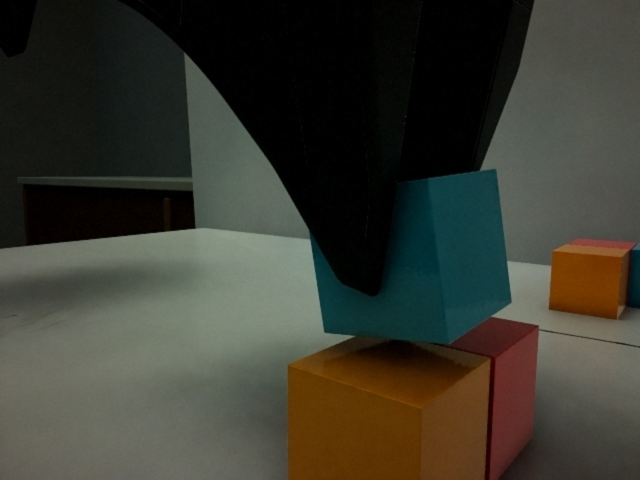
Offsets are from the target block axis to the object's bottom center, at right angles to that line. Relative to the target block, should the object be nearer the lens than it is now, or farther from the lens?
Nearer
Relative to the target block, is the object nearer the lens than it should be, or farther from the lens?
Farther
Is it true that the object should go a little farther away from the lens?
No
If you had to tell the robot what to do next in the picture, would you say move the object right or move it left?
I'd say move it left.
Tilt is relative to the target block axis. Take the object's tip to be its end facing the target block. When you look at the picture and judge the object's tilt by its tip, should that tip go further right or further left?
The tip should go further left.
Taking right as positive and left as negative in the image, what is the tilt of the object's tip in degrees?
9°
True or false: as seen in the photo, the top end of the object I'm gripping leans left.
True
